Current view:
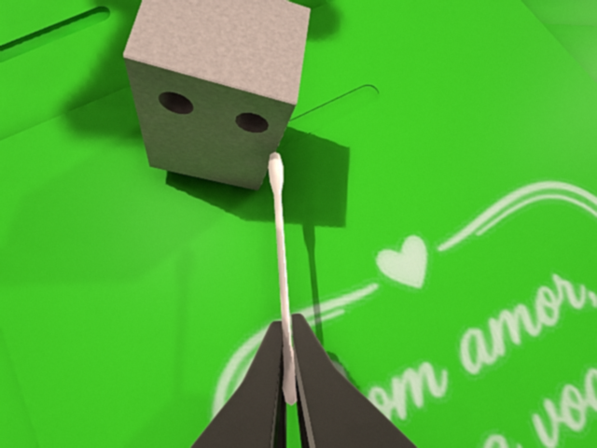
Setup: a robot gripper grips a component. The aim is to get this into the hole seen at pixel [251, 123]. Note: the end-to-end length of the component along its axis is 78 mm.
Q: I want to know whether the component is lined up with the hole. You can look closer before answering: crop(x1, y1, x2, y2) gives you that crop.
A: crop(150, 90, 320, 260)
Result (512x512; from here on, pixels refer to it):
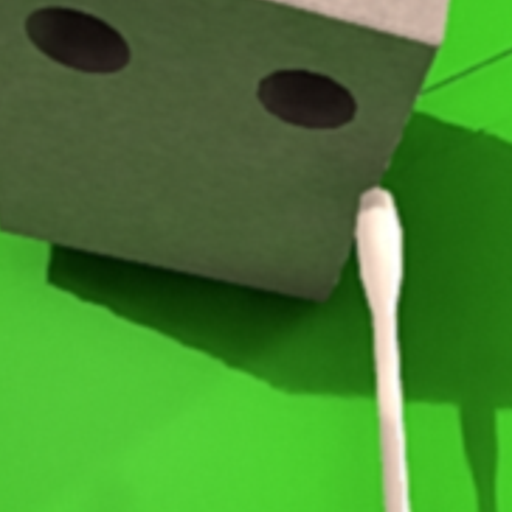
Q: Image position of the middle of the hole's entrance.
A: (307, 100)
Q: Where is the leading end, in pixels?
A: (375, 187)
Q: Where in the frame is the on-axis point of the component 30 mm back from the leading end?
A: (392, 439)
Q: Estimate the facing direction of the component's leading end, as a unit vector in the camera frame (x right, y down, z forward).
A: [-0.08, -0.94, 0.32]
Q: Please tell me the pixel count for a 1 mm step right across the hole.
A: 9.9
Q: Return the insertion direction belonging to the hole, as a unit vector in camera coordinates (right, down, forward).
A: [0.12, -0.93, 0.34]
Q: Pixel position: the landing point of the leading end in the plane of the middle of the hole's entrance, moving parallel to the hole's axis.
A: (377, 176)
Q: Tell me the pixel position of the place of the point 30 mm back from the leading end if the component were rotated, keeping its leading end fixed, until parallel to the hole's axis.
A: (335, 437)
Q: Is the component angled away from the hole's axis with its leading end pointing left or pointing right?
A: left
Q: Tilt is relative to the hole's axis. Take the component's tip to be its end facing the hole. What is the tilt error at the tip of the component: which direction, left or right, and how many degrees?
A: Left, 11°
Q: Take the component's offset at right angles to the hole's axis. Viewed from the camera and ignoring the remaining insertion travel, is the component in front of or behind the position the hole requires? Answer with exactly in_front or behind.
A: behind
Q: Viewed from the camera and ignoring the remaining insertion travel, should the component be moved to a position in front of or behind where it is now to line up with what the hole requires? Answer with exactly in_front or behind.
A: in_front
